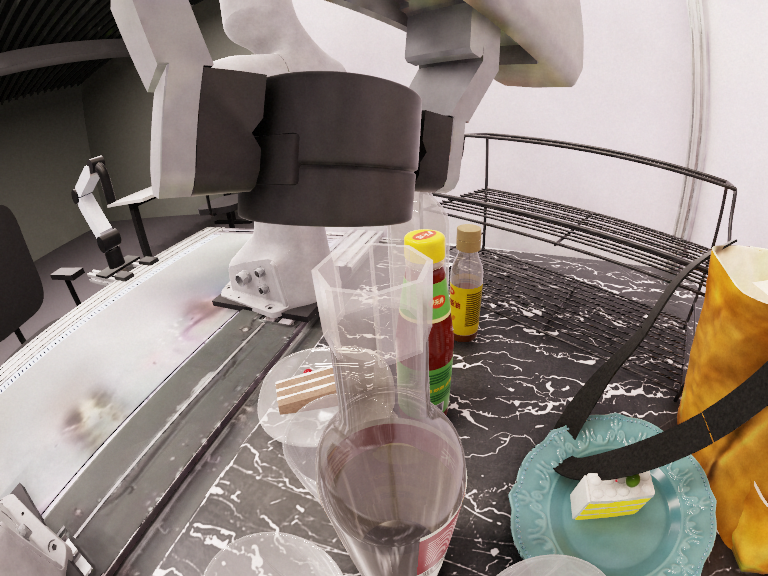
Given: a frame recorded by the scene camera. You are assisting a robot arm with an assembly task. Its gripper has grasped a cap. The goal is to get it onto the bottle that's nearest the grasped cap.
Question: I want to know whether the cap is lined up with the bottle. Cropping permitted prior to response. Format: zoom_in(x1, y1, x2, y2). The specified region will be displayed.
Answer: zoom_in(120, 10, 560, 450)
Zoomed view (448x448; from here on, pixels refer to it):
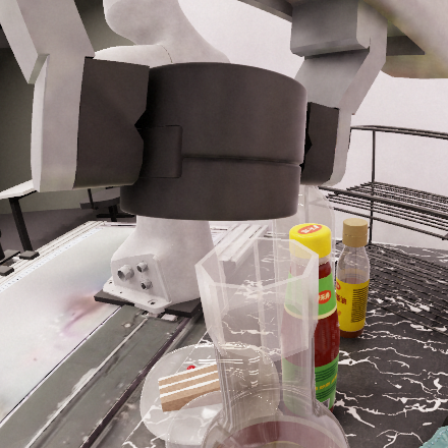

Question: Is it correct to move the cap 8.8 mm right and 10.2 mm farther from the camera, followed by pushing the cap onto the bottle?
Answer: No. Tilt the cap's upper end 8.6° left and 9.1° closer to the camera, pivoting on its leading end. Then make that move, and guide it straight on.

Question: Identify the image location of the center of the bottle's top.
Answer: [256, 259]

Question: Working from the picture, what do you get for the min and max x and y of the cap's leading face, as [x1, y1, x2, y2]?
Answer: [119, 198, 297, 221]

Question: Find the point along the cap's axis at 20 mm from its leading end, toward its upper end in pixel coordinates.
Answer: [214, 102]

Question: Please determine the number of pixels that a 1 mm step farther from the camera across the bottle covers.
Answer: 1.8

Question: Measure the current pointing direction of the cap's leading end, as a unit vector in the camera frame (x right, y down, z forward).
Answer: [-0.07, 0.94, 0.33]

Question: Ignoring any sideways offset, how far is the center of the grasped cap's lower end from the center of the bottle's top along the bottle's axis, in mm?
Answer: 16.7 mm

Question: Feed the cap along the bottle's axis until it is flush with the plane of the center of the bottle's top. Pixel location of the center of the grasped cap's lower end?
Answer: [219, 284]

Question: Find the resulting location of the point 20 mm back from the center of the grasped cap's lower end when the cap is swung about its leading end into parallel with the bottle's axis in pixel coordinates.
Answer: [196, 100]
